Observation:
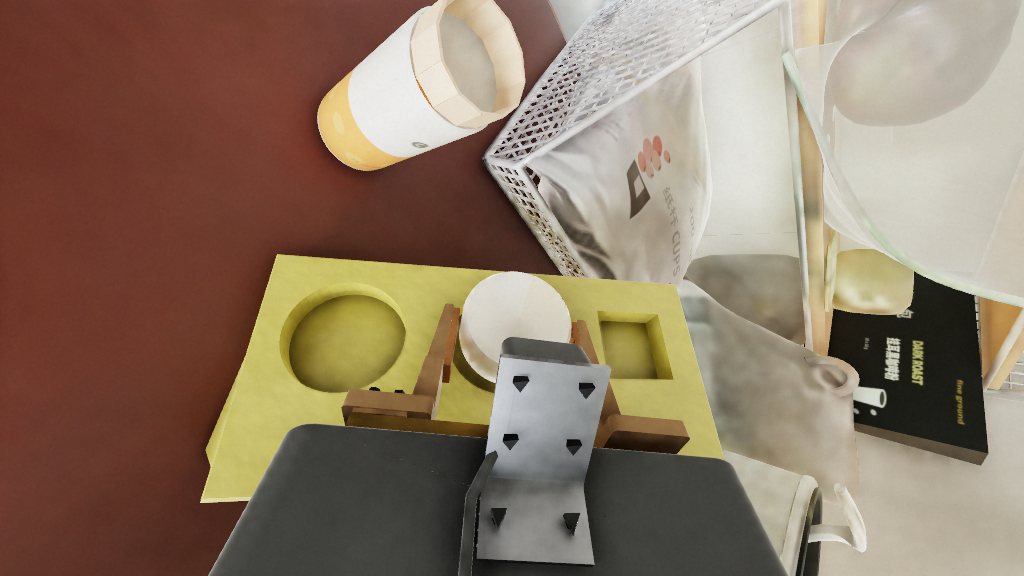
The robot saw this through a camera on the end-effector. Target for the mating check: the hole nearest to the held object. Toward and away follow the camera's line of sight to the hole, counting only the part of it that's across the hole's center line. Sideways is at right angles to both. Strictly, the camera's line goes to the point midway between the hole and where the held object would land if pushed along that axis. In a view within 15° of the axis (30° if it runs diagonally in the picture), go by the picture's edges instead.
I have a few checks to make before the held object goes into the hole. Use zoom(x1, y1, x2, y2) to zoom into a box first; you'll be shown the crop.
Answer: zoom(360, 290, 580, 510)
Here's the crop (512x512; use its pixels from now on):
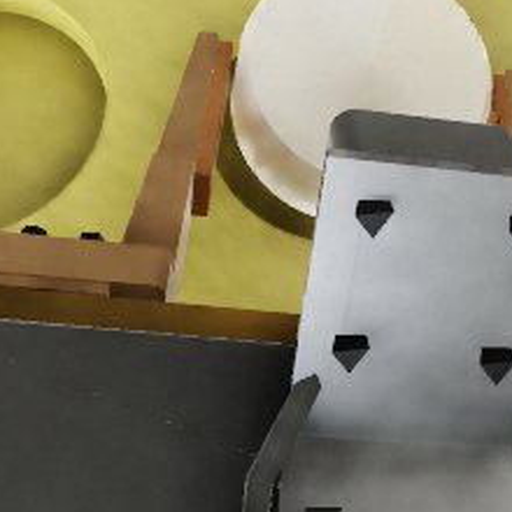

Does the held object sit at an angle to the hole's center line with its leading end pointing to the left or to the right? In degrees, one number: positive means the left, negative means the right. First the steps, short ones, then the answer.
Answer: Leading end at x=349, y=104
20 mm back along its center line: x=368, y=70
If it were straight, that would be at x=370, y=69
The difference has a component of 1.5 px to the left
At about 5.05 px/mm, that's 1.5 / 5.05 = 0.3 mm
Its rear end leans asin(0.3 / 20) = 1° that way, so its leading end points to the right
Answer: -1

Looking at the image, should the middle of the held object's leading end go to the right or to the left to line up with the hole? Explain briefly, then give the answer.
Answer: Leading end at x=349, y=104, hole at x=329, y=115
Gap along the axis ≈ 8.7 mm
Pushed straight in, it lands at x=341, y=118
Its miss has a component of 11.3 px to the right
Scale that way ≈ 4.4 px/mm
Offset = 11.3 / 4.4 = 2.6 mm
Answer: Left

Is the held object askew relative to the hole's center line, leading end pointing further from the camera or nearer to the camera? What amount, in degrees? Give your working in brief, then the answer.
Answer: If it were straight, the held object would be seen about 24° from end-on
It's seen about 23° from end-on
Its rear end leans 24 - 23 = 1° nearer to the camera, so its leading end points further from the camera
Answer: 1 degree further
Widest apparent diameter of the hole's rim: 249 px
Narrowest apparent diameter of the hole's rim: 231 px
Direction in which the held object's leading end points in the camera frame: [-0.19, 0.46, 0.87]
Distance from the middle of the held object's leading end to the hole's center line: 2.7 mm
